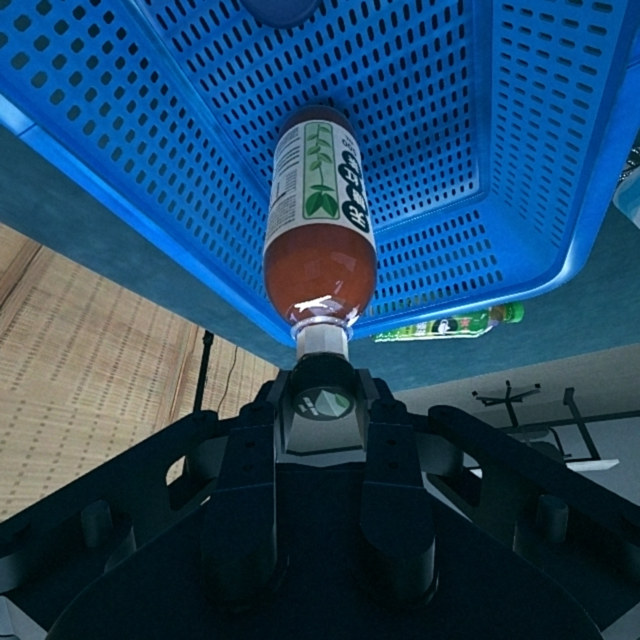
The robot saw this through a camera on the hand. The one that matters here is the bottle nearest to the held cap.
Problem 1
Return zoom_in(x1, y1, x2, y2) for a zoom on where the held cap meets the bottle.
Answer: zoom_in(270, 320, 370, 420)
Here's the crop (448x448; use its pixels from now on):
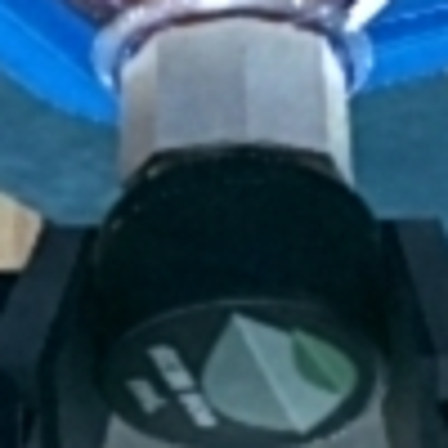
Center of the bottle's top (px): (236, 188)
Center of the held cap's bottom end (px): (238, 245)
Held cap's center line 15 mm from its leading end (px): (241, 367)
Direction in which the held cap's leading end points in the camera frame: [-0.01, -0.68, 0.74]
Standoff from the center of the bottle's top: 0.0053 m
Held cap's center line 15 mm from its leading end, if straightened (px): (242, 384)
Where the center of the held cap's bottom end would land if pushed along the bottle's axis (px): (237, 200)

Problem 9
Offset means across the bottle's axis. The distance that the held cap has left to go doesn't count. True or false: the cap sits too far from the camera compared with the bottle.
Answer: True

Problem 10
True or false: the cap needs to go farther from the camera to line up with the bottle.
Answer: False

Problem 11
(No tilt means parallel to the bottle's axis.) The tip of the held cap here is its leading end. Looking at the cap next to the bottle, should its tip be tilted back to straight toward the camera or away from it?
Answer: Its tip should be tilted back toward the camera.

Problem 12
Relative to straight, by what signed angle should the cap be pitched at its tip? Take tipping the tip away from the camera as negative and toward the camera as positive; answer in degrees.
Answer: +16°
